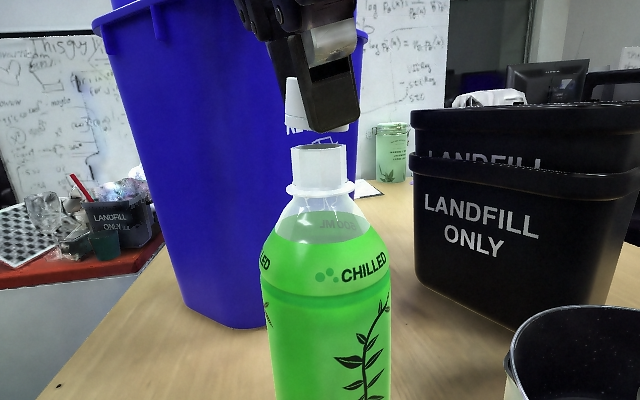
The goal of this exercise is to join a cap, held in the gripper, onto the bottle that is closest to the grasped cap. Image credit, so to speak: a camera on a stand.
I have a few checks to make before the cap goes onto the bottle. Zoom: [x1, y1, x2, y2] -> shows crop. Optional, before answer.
[260, 80, 360, 180]
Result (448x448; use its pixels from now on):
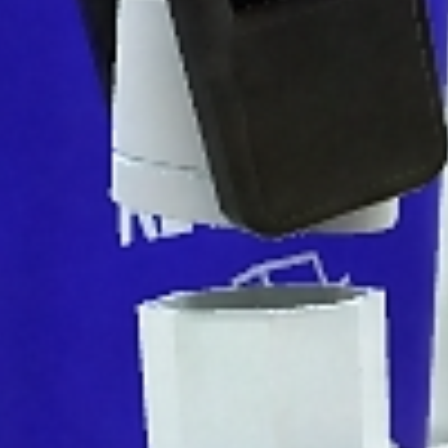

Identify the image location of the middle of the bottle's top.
(262,297)

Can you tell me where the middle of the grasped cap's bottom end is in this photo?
(253,210)

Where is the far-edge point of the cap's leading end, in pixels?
(254,192)

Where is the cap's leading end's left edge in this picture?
(111,198)

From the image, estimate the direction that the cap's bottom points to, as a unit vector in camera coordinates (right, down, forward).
[-0.08, 0.93, 0.36]

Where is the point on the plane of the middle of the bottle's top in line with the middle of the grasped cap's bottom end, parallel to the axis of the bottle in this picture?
(258,289)

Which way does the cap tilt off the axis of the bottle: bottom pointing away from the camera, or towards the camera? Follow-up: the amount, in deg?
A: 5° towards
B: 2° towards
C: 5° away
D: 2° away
C

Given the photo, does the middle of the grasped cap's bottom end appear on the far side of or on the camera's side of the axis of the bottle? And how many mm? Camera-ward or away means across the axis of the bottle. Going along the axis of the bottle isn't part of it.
Can't tell exactly from this view: somewhere between 4.0 mm to the camera's side and 13.0 mm to the far side. I'd look again from closer, or from another side.

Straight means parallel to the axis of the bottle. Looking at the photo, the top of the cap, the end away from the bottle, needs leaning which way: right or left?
left
